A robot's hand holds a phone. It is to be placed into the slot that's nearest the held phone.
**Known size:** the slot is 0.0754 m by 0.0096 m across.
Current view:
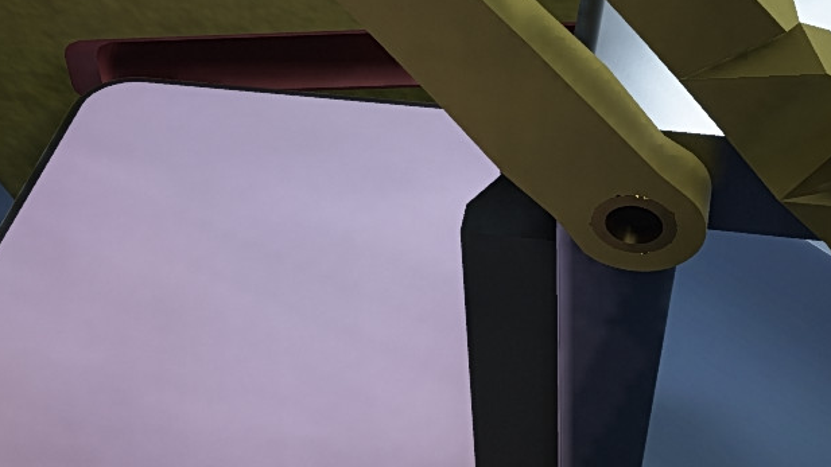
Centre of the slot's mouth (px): [353, 60]
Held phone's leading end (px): [335, 111]
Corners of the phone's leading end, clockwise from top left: [114, 69], [566, 109], [564, 154], [120, 113]
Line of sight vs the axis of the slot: 38 degrees
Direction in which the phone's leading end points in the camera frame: [0.23, -0.59, 0.78]
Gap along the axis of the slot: 7 mm
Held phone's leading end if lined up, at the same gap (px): [349, 88]
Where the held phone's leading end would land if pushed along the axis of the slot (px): [339, 82]

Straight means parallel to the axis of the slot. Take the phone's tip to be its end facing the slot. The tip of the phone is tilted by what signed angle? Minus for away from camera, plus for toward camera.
-3°

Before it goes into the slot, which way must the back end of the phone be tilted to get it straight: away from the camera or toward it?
The back end must be tilted 3° away from the camera.

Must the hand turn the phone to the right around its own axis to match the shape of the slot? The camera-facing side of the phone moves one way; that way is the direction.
No

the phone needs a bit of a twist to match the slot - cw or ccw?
ccw

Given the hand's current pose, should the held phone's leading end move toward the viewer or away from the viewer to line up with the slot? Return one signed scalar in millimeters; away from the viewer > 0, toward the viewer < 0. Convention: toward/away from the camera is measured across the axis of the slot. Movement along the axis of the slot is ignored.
-4

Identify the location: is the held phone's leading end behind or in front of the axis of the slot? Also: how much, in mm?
Behind, 4 mm

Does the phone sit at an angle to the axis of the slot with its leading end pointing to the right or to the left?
Right

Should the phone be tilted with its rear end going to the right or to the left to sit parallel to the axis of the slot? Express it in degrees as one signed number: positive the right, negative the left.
9
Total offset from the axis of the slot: 5 mm
